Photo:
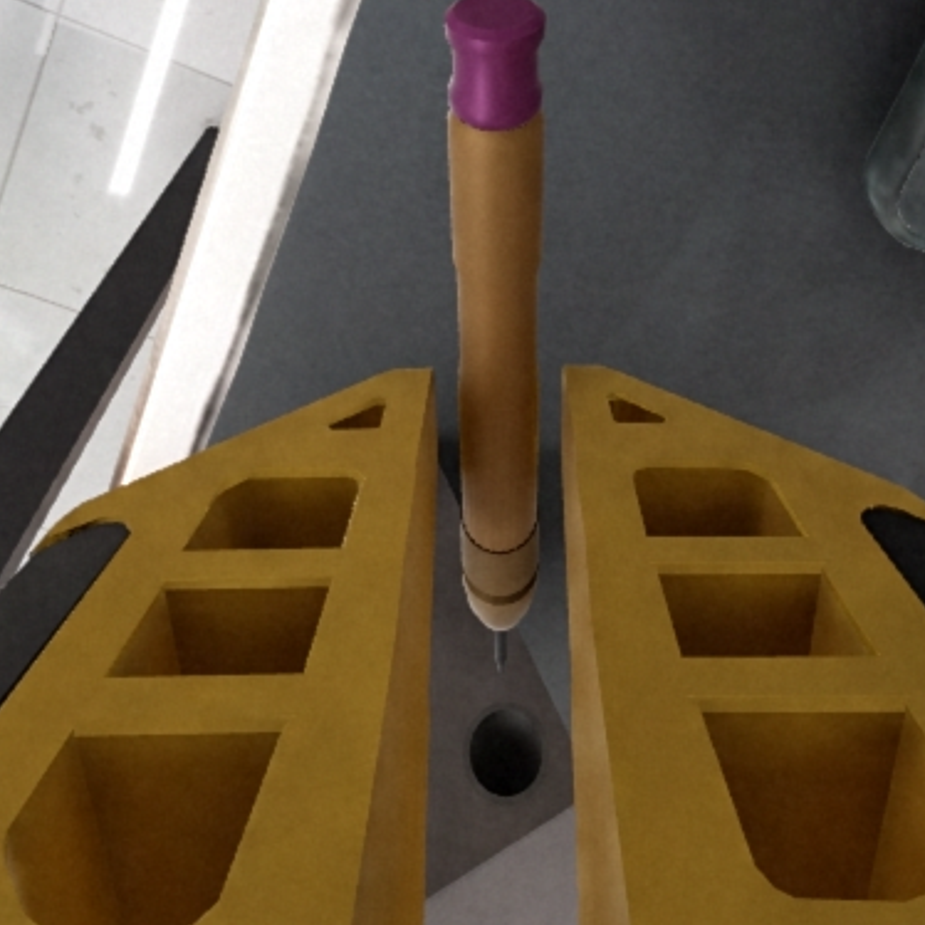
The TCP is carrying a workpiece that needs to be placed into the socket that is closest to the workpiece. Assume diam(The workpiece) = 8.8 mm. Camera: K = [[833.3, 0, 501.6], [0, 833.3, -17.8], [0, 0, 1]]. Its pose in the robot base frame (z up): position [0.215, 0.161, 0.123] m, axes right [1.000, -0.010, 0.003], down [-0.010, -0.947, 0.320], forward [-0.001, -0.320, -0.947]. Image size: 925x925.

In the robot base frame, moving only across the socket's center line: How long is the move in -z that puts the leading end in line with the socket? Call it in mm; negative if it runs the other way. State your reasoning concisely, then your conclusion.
Move right ≈ 0.5 mm, along [1.00, 0.00, -0.01]
Move away from the camera ≈ -0.6 mm, along [-0.01, 0.00, -1.00]
z: 0.5 × -0.01 + -0.6 × -1.0 = 0.6 mm
Final answer: -0.6
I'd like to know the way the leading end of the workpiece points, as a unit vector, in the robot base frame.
[-0.01, -0.99, -0.14]
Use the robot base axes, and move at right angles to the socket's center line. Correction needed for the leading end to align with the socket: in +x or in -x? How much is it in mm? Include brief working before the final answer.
Move right ≈ 0.5 mm, along [1.00, 0.00, -0.01]
Move away from the camera ≈ -0.6 mm, along [-0.01, 0.00, -1.00]
x: 0.5 × 1.0 + -0.6 × -0.01 = 0.5 mm
Final answer: 0.5 mm +x
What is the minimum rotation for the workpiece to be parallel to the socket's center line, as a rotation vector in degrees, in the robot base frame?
[-8, 0, 0]
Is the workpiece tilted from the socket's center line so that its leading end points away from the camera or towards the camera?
Away
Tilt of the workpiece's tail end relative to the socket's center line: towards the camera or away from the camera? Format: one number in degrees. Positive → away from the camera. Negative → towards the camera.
-8
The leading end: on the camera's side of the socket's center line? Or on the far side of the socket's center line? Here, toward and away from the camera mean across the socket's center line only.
Far side
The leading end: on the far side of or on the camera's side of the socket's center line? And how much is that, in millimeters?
0.6 mm to the far side
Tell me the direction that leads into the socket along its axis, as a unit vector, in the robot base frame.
[0.00, -1.00, 0.00]
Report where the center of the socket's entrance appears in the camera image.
[506, 751]
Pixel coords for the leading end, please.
[501, 671]
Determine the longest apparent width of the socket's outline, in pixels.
87
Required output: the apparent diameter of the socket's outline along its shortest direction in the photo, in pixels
73
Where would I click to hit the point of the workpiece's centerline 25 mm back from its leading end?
[500, 555]
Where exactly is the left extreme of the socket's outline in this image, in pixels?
[469, 752]
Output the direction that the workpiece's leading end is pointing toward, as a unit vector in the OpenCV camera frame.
[0.00, 0.90, 0.45]
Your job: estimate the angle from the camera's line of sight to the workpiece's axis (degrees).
24
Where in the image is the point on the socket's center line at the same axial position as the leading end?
[505, 676]
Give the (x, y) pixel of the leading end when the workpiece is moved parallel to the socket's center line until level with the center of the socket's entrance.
[502, 745]
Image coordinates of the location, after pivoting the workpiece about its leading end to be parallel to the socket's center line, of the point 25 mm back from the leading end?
[499, 526]
